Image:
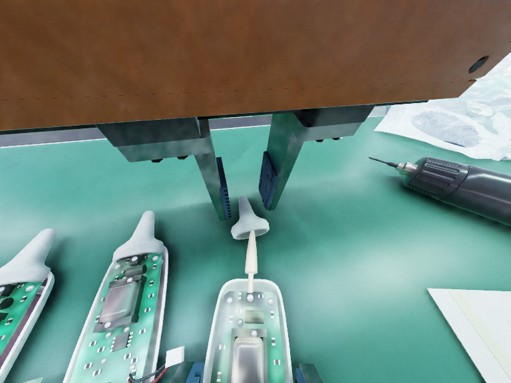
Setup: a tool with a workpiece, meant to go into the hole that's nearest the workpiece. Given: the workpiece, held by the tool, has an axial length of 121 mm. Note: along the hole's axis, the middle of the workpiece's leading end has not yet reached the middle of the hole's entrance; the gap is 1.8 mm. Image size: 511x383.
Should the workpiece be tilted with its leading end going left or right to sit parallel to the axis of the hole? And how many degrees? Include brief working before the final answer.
Leading end at x=252, y=231
50 mm back along its center line: x=249, y=337
If it were straight, that would be at x=279, y=332
The difference has a component of 31.2 px left
At about 2.33 px/mm, that's 31.2 / 2.33 = 13.4 mm
Its back end leans asin(13.4 / 50) = 16° that way, so its leading end points right
=> 16° left

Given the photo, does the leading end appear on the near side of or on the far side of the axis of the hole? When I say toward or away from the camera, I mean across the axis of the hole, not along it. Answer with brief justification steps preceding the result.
Leading end at x=252, y=231, hole at x=251, y=233
Gap along the axis ≈ 1.8 mm
Pushed straight in, it lands at x=251, y=228
Its miss has a component of 4.7 px to the near side
Scale that way ≈ 0.68 px/mm
Offset = 4.7 / 0.68 = 6.9 mm
=> near side

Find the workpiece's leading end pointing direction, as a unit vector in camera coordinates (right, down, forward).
[0.02, -0.75, 0.66]

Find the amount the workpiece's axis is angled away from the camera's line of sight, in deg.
64

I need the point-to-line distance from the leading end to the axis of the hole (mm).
6.9
